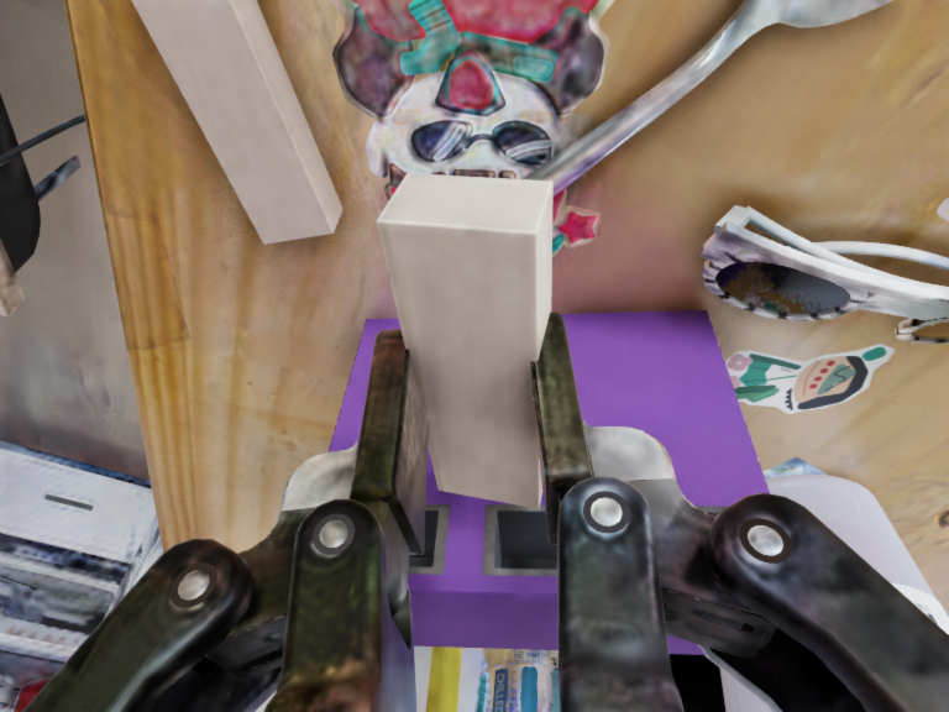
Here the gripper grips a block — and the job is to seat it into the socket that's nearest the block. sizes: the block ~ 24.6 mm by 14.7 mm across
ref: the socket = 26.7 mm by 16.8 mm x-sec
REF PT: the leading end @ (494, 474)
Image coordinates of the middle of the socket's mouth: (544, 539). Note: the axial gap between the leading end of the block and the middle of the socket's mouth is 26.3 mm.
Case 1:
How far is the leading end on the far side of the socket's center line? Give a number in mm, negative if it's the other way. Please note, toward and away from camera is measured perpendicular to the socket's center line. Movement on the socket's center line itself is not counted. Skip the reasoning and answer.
3.4
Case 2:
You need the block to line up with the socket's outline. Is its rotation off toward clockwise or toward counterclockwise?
It's off toward clockwise.
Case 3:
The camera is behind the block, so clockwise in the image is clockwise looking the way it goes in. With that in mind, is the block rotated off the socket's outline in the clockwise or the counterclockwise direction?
It's rotated off in the clockwise direction.
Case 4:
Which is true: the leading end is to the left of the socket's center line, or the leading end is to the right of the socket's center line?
Left
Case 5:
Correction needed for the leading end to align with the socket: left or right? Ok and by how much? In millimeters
11.9 mm right
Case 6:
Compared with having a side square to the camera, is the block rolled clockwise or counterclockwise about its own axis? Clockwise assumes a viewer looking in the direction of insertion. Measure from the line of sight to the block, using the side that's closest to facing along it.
Clockwise
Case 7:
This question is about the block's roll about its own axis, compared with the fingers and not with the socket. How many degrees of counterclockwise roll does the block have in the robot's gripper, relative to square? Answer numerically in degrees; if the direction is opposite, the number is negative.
-15
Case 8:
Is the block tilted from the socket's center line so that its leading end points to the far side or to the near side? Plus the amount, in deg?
1° to the far side
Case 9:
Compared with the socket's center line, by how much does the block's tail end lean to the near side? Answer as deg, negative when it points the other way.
1
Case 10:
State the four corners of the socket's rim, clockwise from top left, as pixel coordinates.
(496, 510), (592, 511), (598, 570), (494, 568)
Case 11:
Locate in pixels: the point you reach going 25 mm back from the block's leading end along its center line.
(487, 408)
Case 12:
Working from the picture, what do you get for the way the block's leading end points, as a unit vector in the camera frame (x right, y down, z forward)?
[0.08, 0.70, 0.71]
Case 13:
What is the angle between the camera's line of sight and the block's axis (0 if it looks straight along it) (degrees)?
33
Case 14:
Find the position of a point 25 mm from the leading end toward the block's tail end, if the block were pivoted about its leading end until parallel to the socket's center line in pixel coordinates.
(487, 406)
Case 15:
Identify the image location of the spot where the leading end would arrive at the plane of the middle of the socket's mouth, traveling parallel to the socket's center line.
(500, 529)
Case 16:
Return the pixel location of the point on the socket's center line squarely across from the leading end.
(544, 483)
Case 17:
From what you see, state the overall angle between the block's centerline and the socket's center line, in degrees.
1
